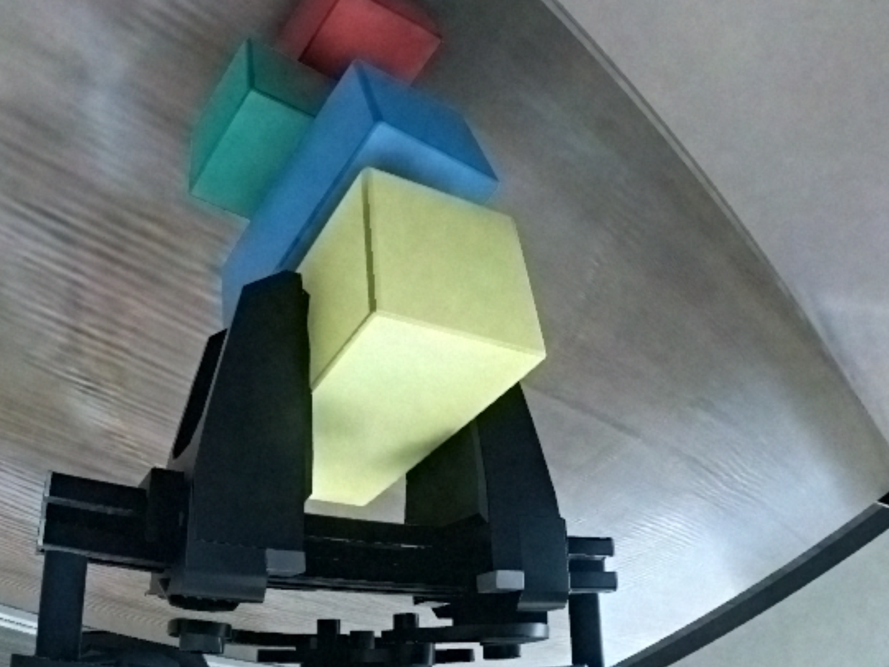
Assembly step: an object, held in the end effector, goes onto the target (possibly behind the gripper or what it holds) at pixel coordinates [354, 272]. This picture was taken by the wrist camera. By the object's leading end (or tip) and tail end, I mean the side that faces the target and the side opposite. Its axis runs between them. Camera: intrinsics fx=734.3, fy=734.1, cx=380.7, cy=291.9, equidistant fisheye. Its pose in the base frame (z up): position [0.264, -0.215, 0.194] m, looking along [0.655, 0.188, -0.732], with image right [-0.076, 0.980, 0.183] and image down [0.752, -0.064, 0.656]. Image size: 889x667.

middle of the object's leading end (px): (358, 298)
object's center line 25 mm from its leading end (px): (364, 417)
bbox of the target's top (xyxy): [219, 117, 505, 388]
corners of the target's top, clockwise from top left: (378, 117), (505, 183), (337, 388), (219, 353)
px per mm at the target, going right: 5.2
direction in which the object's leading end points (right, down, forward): [-0.06, -0.79, 0.62]
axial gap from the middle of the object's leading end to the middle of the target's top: 7.7 mm
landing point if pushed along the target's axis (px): (352, 271)
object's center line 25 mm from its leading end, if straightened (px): (383, 400)
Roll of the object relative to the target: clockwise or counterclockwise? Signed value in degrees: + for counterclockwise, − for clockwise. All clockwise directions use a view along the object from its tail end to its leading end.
7
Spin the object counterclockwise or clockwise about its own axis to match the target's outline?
clockwise
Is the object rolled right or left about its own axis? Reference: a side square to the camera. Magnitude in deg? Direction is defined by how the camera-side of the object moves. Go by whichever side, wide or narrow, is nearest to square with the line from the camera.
right, 28°
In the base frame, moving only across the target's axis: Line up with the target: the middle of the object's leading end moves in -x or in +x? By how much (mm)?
+x, 0.3 mm
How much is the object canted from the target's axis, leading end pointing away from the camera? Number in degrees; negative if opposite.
-9
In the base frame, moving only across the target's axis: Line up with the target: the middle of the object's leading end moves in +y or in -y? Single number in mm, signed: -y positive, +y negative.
-0.4
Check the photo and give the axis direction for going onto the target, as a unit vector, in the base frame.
[0.00, 0.00, -1.00]
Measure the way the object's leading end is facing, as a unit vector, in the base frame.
[-0.18, 0.11, -0.98]
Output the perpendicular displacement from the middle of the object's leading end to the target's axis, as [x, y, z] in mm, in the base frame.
[0.3, 0.4, 0.0]
